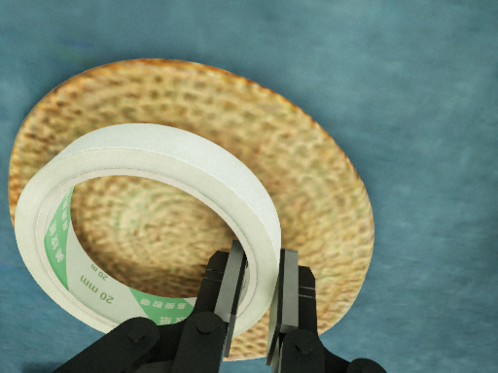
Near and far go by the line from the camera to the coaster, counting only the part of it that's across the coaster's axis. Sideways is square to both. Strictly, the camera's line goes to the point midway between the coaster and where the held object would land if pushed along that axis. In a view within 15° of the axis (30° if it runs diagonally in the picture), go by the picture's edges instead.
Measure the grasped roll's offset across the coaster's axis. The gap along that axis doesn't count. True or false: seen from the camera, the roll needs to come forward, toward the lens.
False
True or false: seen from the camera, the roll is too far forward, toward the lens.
True
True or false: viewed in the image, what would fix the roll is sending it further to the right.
True
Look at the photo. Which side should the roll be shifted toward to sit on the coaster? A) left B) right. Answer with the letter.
B
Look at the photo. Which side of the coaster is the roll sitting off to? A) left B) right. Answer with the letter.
A
